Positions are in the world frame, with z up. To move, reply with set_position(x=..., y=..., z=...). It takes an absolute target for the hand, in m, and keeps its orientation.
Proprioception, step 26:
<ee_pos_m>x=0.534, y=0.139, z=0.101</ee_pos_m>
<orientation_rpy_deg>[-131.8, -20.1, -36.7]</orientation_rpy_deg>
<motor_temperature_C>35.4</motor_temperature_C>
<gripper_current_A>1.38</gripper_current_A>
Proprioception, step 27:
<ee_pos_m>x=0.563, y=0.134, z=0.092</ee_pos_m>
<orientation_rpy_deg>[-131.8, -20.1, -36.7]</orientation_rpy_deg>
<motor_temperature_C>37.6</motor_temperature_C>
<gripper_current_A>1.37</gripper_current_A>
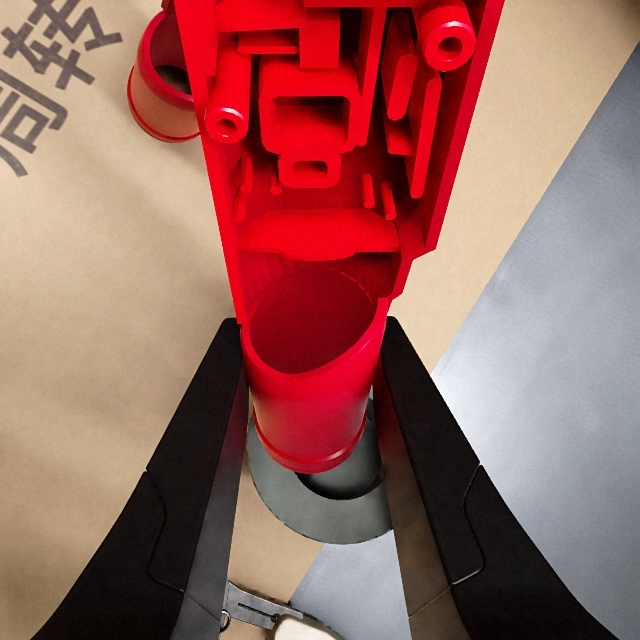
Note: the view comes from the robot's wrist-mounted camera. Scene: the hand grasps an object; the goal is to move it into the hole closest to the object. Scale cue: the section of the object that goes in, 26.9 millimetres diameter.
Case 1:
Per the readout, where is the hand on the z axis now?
0.092 m
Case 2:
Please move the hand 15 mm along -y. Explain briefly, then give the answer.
Now at x=0.563, y=0.134, z=0.092
Move by x=0.000, y=-0.015, z=0.000
x: 0.563 + 0.000 = 0.563
y: 0.134 - 0.015 = 0.119
z: 0.092 + 0.000 = 0.092
Answer: set_position(x=0.563, y=0.119, z=0.092)
